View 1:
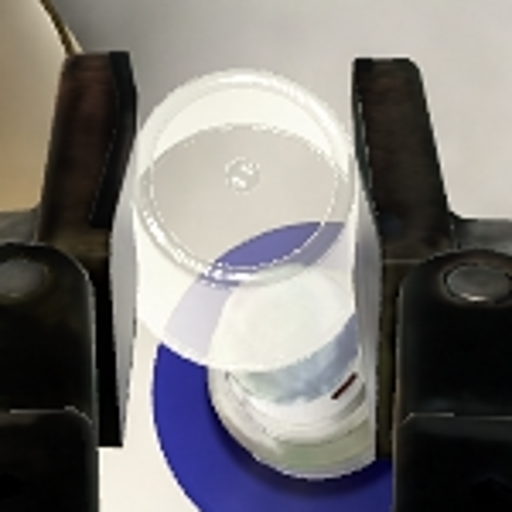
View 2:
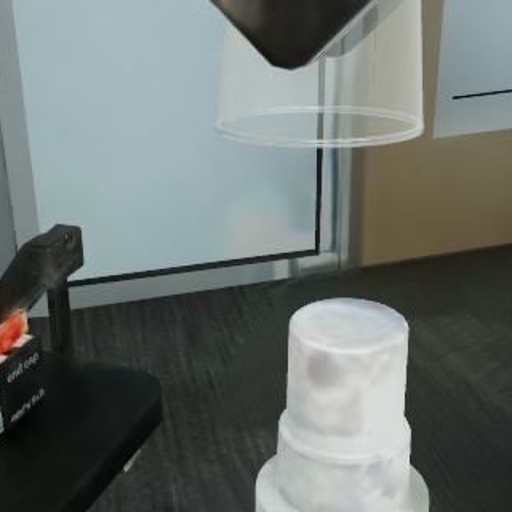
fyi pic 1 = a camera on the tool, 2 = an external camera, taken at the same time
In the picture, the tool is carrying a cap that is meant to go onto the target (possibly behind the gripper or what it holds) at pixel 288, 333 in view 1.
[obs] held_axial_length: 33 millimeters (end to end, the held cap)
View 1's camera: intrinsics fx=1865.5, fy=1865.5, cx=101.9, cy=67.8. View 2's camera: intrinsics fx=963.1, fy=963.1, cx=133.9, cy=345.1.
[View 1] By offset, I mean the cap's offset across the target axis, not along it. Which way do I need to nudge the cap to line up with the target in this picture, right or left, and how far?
Right, 2 mm

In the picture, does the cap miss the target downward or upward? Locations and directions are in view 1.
It misses upward in the picture.

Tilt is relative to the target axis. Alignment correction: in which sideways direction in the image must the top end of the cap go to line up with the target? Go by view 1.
Left

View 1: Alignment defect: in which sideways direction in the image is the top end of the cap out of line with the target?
Right

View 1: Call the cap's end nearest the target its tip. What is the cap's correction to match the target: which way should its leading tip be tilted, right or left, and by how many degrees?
Right, 6.0 degrees
